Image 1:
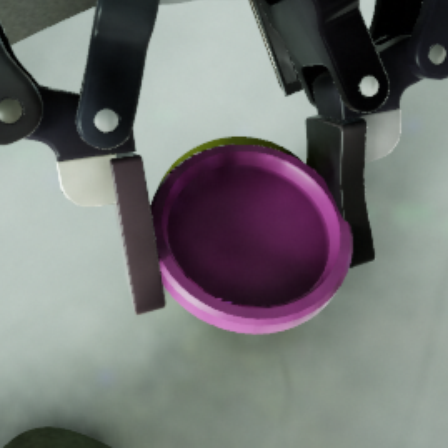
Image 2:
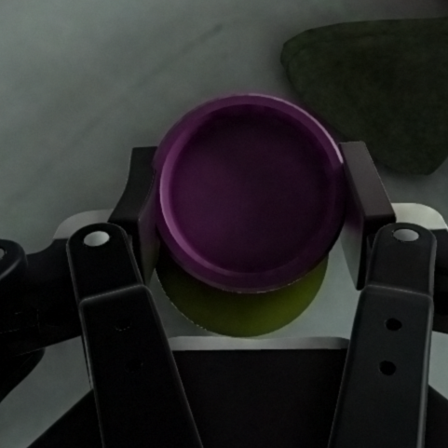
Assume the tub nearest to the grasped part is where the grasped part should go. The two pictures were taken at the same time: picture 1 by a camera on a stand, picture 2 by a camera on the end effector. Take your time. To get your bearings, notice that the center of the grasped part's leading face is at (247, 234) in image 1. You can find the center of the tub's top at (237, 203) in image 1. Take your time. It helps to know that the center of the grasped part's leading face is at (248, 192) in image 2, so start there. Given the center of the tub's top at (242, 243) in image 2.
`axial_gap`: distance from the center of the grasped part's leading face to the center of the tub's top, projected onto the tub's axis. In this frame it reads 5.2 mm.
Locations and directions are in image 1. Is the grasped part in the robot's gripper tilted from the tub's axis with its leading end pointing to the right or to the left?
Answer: Left
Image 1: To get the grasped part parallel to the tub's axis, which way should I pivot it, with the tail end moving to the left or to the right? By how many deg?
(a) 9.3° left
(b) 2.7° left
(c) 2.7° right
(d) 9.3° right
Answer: a
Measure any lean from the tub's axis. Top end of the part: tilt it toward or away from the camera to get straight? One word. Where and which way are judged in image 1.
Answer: toward
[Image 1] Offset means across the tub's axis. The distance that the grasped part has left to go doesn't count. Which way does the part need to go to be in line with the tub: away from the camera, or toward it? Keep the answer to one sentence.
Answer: It needs to go away from the camera.
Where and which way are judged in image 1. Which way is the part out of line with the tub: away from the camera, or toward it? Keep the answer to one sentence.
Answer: It is out of line toward the camera.
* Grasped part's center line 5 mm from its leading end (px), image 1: (249, 224)
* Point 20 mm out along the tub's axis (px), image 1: (233, 162)
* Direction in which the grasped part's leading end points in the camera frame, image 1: [-0.08, 0.66, 0.75]
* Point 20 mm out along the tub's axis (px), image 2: (257, 233)
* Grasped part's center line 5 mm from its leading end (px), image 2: (248, 189)
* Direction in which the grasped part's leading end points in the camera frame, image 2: [-0.02, 0.25, 0.97]
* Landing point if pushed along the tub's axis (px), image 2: (245, 196)
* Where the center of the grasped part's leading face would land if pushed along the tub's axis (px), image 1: (247, 243)
